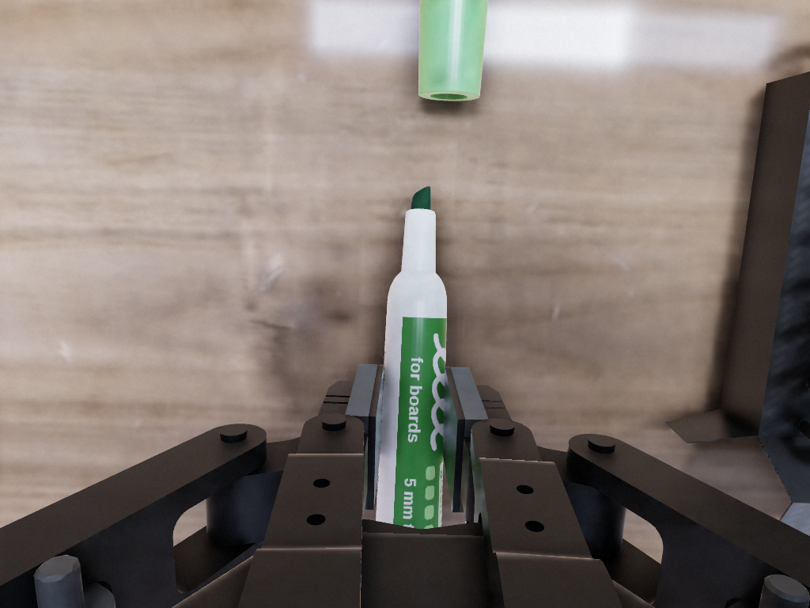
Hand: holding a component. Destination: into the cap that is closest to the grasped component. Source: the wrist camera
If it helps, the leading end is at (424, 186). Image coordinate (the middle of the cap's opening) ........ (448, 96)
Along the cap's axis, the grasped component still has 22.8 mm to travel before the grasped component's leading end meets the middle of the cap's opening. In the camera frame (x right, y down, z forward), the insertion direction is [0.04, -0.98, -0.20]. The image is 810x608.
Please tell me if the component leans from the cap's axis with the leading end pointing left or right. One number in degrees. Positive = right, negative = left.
-1
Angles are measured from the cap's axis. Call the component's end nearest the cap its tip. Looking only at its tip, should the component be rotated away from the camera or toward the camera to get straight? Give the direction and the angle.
Toward the camera, 12°
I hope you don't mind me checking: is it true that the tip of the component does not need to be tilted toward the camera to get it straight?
No
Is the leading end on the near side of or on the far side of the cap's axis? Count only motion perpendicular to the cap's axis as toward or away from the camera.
far side
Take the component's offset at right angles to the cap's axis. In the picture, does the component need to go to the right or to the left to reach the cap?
It needs to go to the right.
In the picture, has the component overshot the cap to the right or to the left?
It has overshot to the left.
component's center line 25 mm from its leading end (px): (421, 279)
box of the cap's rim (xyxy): [430, 93, 467, 99]
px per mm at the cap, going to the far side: 0.6
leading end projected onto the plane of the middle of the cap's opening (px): (428, 97)
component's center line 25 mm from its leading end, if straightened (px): (420, 278)
